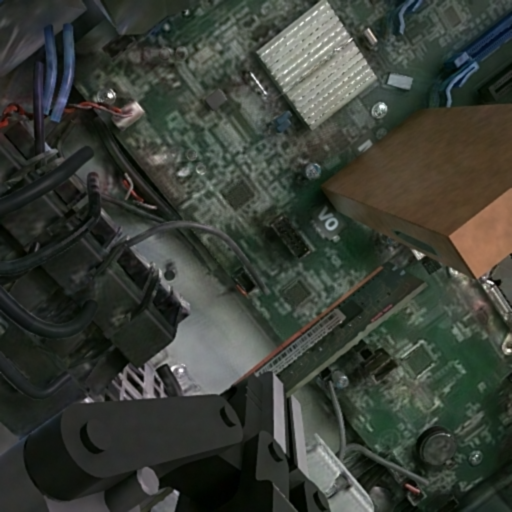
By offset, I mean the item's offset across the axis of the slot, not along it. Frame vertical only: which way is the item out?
Toward the bottom
